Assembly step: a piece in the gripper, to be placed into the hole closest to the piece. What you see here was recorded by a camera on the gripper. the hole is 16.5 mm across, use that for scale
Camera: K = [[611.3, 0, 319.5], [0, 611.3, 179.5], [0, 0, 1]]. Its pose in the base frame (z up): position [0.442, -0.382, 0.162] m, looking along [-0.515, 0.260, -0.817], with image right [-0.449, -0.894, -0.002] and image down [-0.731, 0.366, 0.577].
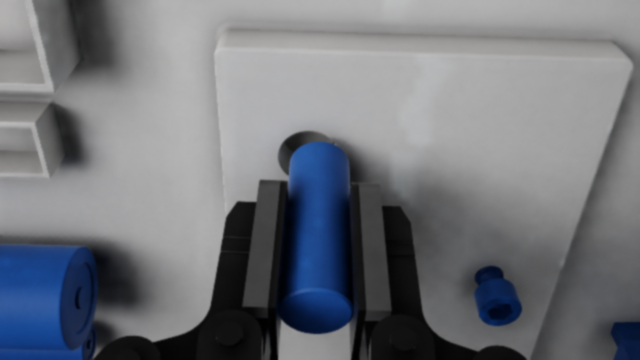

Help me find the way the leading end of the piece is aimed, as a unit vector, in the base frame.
[0.10, -0.07, -0.99]

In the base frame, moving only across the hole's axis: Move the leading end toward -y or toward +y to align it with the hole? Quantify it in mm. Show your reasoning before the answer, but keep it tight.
Move to the right ≈ -3.0 mm, along [-0.47, -0.88, 0.00]
Move away from the viewer ≈ 0.1 mm, along [-0.88, 0.47, 0.00]
y: -3.0 × -0.88 + 0.1 × 0.47 = 2.7 mm
So: +y, 2.7 mm

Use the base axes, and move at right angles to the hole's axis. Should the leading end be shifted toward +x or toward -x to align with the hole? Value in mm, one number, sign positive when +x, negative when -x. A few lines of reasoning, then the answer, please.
Move to the right ≈ -3.0 mm, along [-0.47, -0.88, 0.00]
Move away from the viewer ≈ 0.1 mm, along [-0.88, 0.47, 0.00]
x: -3.0 × -0.47 + 0.1 × -0.88 = 1.3 mm
So: 1.3

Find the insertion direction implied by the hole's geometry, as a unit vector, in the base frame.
[0.00, 0.00, -1.00]

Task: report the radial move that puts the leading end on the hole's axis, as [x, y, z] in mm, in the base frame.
[1.3, 2.6, 0.0]

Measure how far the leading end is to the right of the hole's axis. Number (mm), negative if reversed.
3.0

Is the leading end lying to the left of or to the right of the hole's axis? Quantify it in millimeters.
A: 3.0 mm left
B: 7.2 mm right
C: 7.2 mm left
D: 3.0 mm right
D

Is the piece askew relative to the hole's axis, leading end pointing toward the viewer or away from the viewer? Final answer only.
Toward

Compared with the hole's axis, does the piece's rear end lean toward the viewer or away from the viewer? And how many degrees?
Away, 7 degrees
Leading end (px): [319, 163]
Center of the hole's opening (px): [308, 157]
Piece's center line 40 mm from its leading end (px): [316, 279]
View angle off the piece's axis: 40 degrees
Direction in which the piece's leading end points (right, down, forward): [0.02, -0.67, 0.74]
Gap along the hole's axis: 3.0 mm
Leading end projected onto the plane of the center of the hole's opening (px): [319, 157]
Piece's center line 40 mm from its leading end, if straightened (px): [319, 265]
